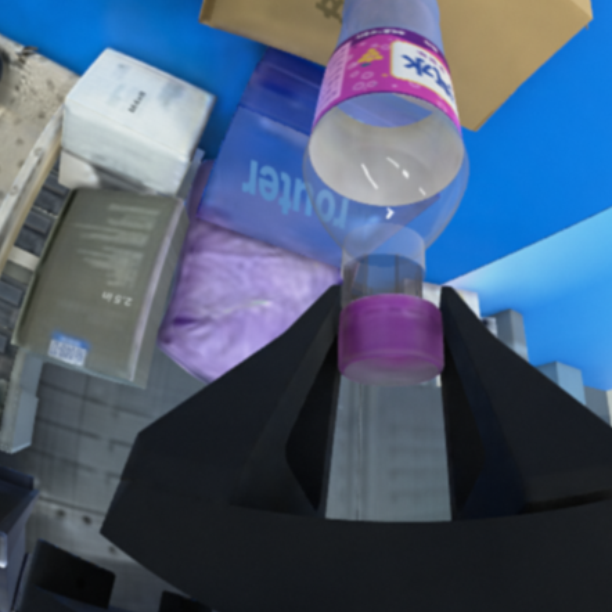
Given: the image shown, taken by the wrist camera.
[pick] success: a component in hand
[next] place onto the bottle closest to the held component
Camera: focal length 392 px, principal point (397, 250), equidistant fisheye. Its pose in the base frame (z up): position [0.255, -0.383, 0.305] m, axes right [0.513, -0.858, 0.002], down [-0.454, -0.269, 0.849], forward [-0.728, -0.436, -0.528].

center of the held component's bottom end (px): (390, 318)
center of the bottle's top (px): (382, 311)
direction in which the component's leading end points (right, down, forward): [-0.02, -0.81, 0.59]
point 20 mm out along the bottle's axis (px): (381, 378)
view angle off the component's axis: 64°
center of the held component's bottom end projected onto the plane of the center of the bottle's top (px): (390, 313)
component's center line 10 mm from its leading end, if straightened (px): (390, 350)
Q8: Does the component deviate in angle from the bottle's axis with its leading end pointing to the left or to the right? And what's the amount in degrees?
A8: left, 1°
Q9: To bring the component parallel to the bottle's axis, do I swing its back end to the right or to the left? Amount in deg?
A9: left, 1°
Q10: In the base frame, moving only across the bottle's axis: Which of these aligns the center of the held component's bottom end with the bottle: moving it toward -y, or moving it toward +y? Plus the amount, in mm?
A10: +y, 2.9 mm
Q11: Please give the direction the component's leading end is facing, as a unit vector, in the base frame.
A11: [-0.07, -0.02, -1.00]
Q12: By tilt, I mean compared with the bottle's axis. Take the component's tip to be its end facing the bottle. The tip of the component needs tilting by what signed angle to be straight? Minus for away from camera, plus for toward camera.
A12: +4°
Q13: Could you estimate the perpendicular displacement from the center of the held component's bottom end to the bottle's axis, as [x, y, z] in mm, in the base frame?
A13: [0.2, 2.9, 0.0]
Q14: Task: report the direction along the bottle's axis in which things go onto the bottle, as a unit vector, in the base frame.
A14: [0.00, 0.00, -1.00]
